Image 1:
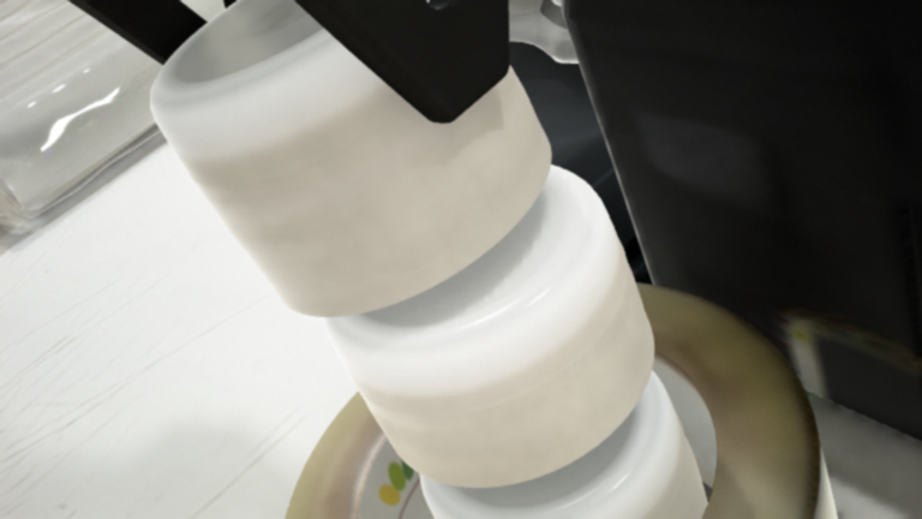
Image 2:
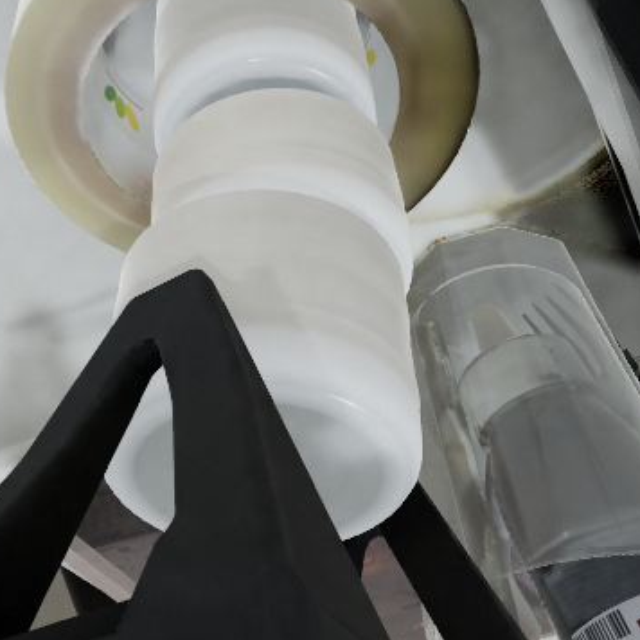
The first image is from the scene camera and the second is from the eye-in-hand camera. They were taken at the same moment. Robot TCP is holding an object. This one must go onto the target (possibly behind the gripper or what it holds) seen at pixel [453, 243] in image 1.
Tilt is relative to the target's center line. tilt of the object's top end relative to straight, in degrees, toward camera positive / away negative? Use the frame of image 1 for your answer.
-3°
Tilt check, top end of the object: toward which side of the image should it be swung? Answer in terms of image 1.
Right
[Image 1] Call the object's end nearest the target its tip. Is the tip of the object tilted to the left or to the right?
The tip is tilted to the right.
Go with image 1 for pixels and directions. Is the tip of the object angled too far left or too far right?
Too far right
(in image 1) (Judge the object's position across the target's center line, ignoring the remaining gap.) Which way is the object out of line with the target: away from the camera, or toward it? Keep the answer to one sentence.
It is out of line away from the camera.
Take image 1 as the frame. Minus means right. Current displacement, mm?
4.4 mm
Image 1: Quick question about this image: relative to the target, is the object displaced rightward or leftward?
It's displaced leftward.
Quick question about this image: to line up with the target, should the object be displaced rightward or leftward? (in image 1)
It should be displaced rightward.
